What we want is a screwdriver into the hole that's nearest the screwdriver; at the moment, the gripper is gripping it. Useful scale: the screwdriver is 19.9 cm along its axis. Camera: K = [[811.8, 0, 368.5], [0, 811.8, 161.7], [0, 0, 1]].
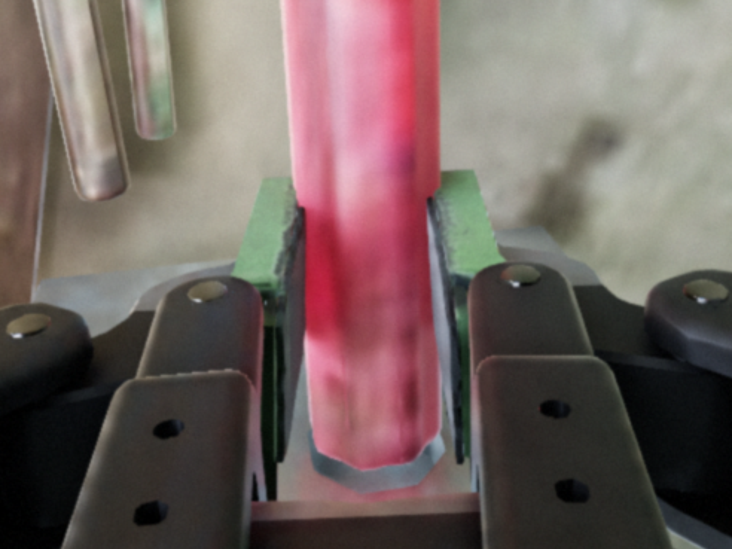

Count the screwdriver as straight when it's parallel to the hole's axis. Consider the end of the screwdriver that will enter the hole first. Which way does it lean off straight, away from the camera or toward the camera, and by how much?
Toward the camera, 4°

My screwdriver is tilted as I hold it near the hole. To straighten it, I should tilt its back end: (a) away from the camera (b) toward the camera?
b

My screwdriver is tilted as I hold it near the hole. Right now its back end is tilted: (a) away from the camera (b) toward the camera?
a

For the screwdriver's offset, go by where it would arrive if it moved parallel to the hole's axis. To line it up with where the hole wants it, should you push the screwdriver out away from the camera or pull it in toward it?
Push out

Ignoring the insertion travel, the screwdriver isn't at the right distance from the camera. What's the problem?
It's too close to the camera.
